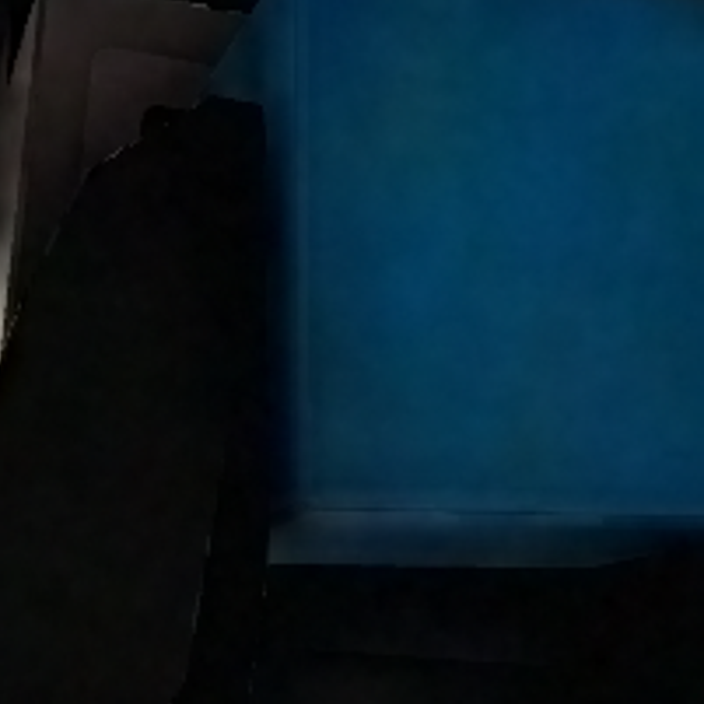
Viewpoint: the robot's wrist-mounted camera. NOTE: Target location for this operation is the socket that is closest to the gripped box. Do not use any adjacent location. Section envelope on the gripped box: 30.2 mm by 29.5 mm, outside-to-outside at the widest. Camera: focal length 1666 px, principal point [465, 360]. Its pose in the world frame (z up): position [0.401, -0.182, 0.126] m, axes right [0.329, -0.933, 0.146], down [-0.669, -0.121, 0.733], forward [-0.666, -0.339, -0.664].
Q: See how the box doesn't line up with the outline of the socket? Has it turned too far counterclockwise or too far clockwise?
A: counterclockwise
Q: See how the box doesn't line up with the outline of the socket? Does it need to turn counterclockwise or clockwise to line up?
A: clockwise
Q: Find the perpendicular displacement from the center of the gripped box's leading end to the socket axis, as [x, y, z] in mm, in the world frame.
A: [-0.3, 1.6, 0.5]
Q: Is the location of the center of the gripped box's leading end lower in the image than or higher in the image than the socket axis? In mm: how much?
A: 0.5 mm higher
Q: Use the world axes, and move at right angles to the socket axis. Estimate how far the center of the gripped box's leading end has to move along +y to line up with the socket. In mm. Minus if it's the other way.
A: +1.6
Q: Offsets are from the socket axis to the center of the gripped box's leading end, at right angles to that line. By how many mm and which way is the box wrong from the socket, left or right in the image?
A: 1.6 mm right
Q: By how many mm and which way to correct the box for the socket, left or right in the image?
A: 1.6 mm left
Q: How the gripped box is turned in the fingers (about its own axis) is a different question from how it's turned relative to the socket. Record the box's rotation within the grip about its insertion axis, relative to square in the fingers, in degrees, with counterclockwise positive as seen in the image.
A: +5.2°
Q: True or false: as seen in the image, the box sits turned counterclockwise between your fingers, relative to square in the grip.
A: True
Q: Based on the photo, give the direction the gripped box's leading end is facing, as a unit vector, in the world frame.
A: [-0.86, 0.00, -0.51]
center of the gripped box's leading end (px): [393, 350]
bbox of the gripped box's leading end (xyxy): [169, 122, 603, 569]
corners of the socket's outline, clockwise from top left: [142, 103], [583, 179], [572, 615], [98, 578]
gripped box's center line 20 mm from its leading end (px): [503, 278]
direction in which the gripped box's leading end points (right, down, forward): [-0.36, 0.20, 0.91]
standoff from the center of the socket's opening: 2.2 mm
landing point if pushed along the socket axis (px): [383, 357]
